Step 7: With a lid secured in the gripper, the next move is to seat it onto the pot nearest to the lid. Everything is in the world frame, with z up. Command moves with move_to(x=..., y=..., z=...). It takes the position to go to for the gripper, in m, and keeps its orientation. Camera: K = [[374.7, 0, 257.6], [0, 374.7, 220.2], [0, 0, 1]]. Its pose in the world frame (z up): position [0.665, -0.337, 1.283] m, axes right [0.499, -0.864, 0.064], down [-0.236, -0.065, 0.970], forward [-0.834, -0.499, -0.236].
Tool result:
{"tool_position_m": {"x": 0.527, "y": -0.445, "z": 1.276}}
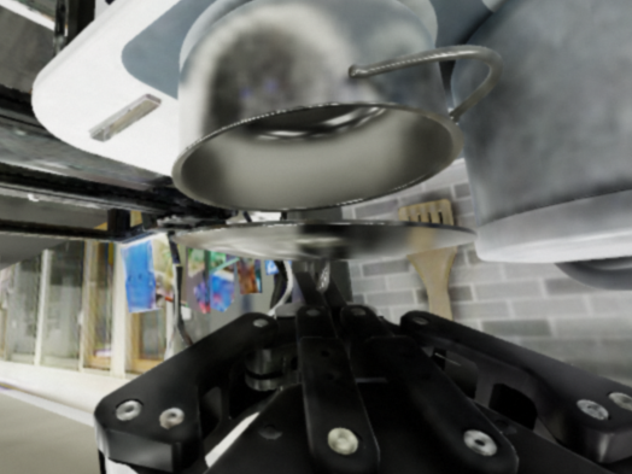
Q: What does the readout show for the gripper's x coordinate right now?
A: 0.527 m

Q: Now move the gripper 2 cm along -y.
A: move_to(x=0.527, y=-0.465, z=1.276)
